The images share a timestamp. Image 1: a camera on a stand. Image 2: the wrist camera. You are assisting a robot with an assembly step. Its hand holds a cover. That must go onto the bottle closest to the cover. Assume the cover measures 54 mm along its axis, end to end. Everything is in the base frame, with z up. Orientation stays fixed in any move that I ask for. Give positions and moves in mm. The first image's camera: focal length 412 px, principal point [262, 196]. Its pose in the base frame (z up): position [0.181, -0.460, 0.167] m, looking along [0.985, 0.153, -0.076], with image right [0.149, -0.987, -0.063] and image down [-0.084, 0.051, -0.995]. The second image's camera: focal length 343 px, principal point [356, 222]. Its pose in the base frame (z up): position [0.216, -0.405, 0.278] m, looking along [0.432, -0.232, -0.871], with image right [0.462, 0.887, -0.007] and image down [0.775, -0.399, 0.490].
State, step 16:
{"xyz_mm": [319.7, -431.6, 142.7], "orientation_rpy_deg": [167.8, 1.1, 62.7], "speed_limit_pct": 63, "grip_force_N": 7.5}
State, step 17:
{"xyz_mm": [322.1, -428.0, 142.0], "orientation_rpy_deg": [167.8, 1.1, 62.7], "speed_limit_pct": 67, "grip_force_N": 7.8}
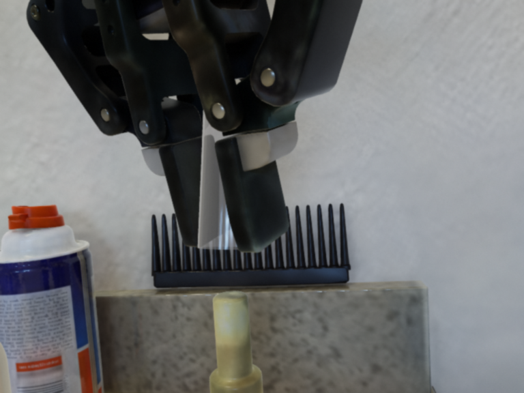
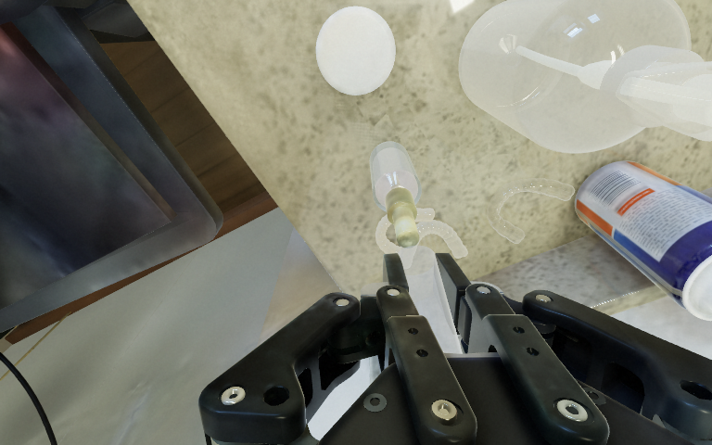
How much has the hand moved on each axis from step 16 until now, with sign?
[2.4, 3.6, -0.7]
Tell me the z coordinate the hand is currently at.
142.0 mm
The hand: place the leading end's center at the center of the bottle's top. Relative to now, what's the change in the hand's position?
[-2.4, 0.1, -15.9]
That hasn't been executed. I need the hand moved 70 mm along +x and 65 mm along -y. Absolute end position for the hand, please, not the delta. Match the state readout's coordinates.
[392.1, -493.0, 142.0]
